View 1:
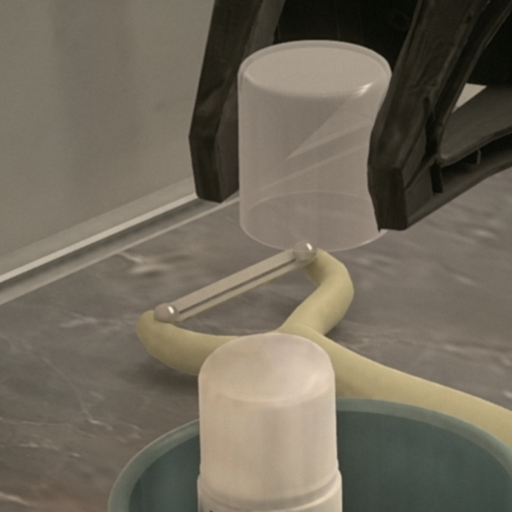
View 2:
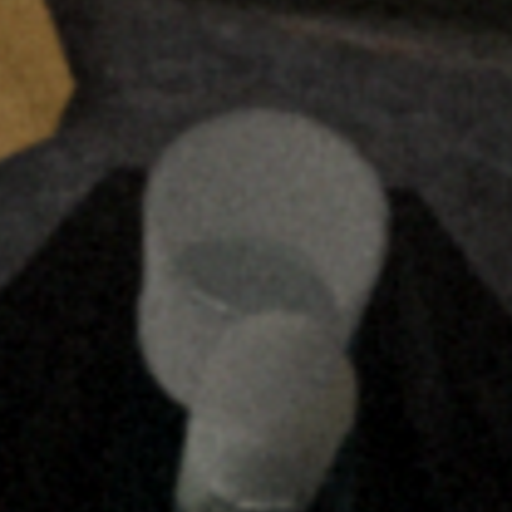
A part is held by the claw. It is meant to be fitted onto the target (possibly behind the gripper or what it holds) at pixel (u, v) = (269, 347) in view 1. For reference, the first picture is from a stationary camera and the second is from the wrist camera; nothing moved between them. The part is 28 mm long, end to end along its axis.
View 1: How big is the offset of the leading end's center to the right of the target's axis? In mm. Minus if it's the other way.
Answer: +8
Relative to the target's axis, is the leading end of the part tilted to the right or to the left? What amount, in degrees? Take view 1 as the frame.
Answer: 1.0° left
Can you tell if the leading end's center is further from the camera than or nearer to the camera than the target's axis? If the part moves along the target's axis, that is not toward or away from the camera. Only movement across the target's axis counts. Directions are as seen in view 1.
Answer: Nearer
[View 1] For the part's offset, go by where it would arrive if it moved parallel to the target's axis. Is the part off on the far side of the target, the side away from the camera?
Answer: No
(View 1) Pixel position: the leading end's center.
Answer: (315,221)
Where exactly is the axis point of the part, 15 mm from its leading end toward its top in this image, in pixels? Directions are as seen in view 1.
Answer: (315,138)
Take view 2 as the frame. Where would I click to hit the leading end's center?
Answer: (243,320)
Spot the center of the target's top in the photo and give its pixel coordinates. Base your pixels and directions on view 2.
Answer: (283,384)
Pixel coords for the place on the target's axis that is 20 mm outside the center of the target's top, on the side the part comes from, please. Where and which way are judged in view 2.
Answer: (305,327)
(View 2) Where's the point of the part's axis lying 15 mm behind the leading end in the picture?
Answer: (256,264)
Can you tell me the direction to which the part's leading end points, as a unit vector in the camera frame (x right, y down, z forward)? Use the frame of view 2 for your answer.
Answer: [-0.12, 0.62, 0.77]
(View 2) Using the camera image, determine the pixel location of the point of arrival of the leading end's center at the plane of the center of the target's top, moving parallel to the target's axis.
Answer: (224,391)
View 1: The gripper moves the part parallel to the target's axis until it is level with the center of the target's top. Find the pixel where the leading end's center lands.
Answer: (319,349)
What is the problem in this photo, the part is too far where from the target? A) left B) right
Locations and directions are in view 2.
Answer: A
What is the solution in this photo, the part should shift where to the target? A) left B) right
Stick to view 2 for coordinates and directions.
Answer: B
